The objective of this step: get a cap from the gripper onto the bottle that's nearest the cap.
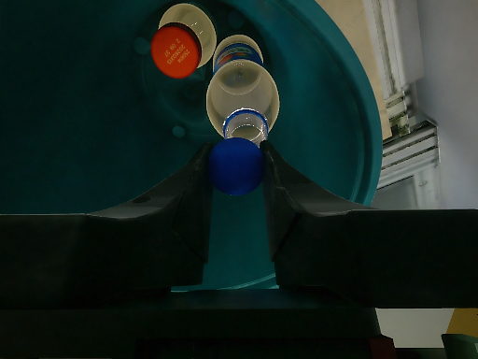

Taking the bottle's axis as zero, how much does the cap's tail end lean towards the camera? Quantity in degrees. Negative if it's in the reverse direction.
4

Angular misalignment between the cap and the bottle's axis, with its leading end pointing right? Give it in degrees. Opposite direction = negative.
0

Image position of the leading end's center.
[236, 162]

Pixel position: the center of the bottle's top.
[246, 141]

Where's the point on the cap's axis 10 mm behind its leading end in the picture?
[236, 171]

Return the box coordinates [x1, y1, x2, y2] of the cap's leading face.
[209, 137, 263, 183]

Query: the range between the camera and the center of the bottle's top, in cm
15.5 cm

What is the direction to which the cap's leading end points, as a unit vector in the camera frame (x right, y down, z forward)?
[-0.02, -0.57, 0.82]

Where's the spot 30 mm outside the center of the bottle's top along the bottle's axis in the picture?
[249, 168]

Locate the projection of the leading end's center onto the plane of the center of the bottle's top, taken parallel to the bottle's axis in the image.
[235, 141]

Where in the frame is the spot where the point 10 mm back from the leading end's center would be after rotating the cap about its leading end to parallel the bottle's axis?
[236, 172]

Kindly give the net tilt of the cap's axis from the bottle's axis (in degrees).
4°
